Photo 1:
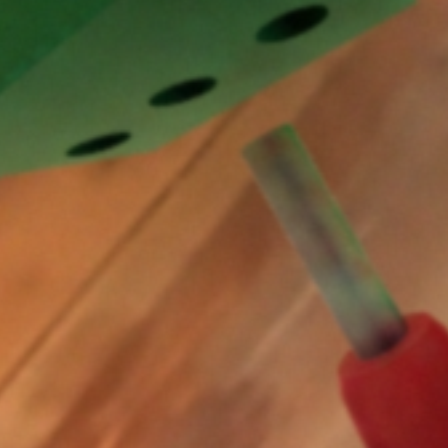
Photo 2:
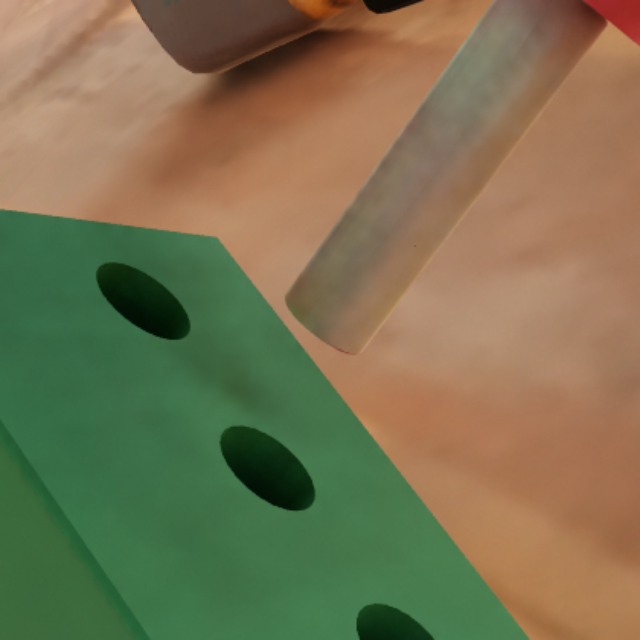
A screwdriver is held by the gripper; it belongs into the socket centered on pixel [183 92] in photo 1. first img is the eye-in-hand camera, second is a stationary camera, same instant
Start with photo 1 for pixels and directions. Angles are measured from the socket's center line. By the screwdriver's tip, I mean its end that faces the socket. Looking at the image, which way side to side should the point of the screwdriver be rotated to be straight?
Right
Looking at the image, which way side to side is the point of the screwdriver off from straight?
Left
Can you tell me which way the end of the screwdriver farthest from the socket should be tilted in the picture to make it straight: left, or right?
Left
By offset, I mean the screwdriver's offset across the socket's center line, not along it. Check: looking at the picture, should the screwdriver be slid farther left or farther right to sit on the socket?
Farther left
